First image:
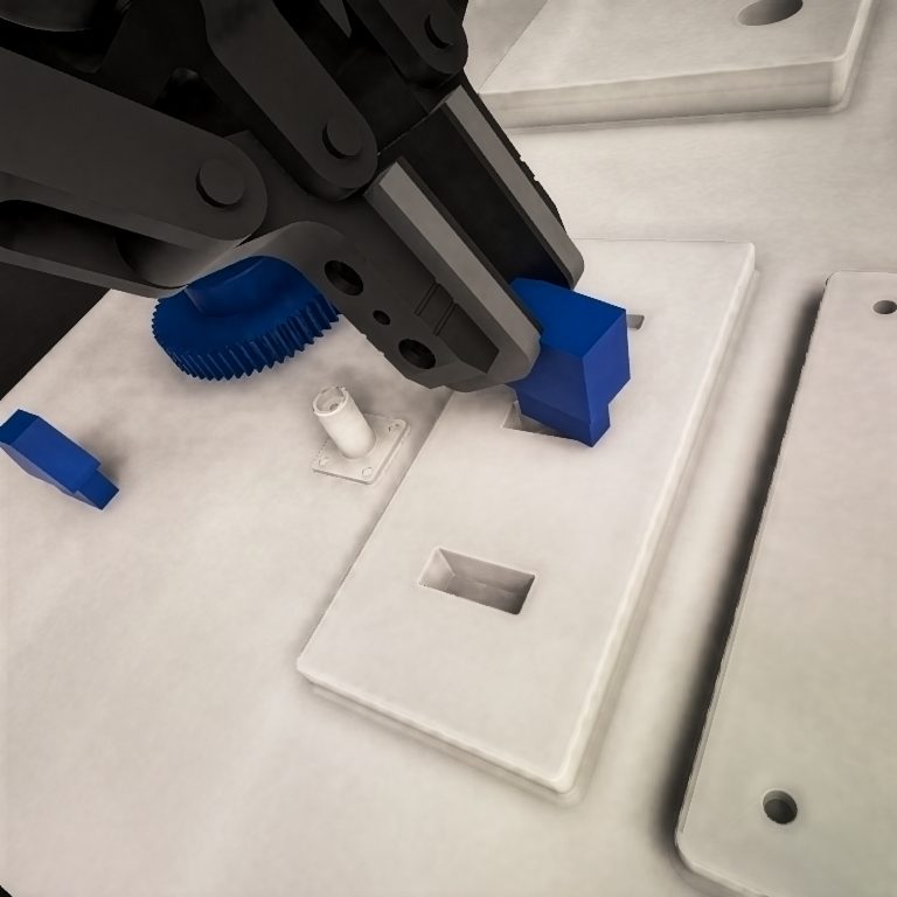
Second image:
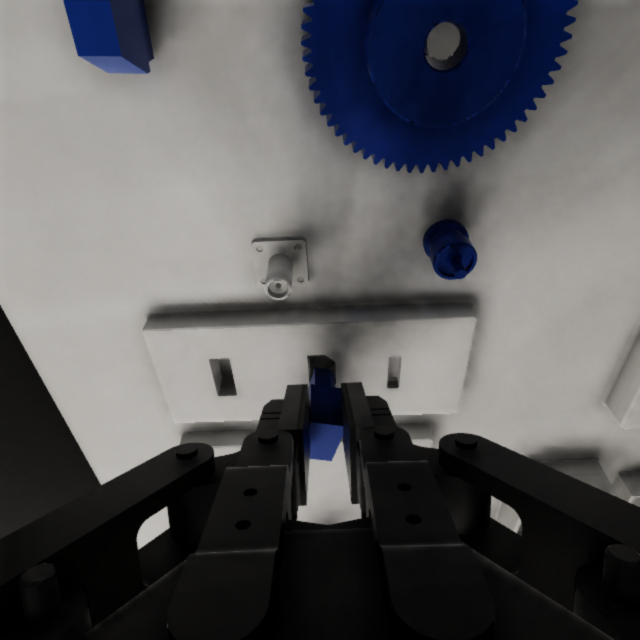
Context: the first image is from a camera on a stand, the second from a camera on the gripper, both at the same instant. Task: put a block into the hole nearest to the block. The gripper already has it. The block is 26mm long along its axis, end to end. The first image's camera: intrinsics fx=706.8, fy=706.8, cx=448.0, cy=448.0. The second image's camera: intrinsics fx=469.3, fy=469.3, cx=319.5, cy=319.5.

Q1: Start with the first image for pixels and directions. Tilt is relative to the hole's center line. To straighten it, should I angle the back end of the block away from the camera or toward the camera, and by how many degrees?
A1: Away from the camera, 2 degrees
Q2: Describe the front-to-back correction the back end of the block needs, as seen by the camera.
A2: Leaning away from the camera
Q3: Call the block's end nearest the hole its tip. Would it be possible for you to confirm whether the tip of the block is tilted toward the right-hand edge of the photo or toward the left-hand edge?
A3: It is tilted toward the left-hand edge.
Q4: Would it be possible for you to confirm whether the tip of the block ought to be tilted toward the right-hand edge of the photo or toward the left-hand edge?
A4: It ought to be tilted toward the right-hand edge.
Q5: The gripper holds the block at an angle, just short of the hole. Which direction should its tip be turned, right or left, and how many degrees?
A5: Right, 4 degrees
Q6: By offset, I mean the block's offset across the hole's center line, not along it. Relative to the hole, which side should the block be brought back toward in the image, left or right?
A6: Left
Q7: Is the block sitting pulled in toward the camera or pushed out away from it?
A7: Pulled in toward the camera, 2.6 mm.
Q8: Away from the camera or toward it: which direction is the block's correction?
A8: Away from the camera.
